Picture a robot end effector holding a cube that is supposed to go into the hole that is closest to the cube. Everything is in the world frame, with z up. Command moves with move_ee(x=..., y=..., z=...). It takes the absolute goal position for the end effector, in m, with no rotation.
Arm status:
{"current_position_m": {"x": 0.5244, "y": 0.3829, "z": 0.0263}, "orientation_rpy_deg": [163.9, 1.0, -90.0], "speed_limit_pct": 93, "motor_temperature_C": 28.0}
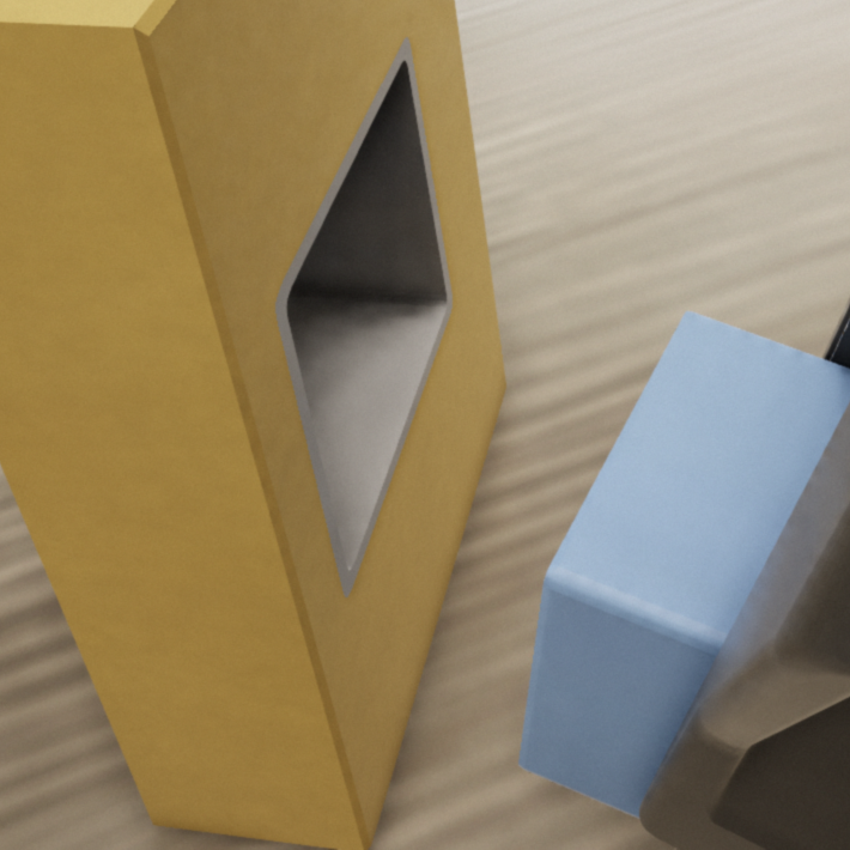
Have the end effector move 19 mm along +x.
move_ee(x=0.5434, y=0.3829, z=0.0263)
